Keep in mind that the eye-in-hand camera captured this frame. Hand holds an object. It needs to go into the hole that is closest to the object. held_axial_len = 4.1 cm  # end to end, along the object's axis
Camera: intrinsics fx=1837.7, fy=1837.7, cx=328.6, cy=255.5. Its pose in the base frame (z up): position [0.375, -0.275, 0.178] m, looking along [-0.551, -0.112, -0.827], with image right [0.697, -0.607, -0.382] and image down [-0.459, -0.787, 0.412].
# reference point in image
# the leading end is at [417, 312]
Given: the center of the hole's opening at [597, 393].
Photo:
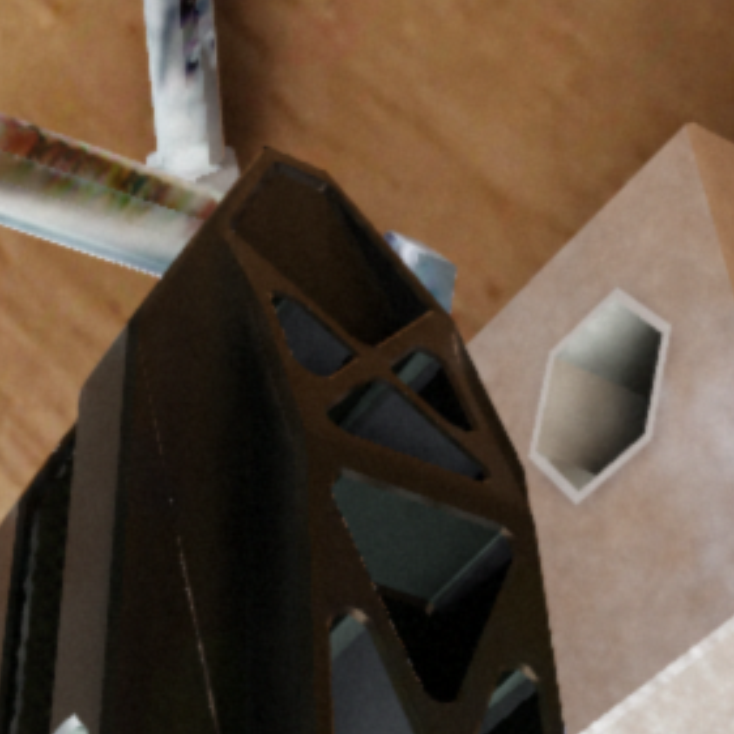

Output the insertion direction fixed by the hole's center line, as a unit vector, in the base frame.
[0.19, -0.85, -0.50]

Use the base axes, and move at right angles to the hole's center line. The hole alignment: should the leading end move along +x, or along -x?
-x

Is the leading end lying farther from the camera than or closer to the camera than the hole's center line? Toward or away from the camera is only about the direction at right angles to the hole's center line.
closer

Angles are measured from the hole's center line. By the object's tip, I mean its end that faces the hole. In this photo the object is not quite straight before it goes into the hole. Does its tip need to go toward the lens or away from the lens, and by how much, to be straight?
Toward the lens, 5°

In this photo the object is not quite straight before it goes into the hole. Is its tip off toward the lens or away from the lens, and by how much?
Away from the lens, 5°

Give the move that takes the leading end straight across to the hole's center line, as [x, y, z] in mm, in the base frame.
[-1.4, 0.4, -1.3]

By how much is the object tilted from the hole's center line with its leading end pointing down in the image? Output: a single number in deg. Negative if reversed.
-4

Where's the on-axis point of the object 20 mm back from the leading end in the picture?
[201, 237]

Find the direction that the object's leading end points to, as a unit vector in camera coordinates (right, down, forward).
[0.83, 0.29, 0.48]

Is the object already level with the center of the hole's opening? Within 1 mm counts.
no

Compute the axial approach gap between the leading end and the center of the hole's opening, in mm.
19.8

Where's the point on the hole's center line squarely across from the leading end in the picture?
[407, 309]

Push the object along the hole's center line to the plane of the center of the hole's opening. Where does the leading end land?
[609, 397]
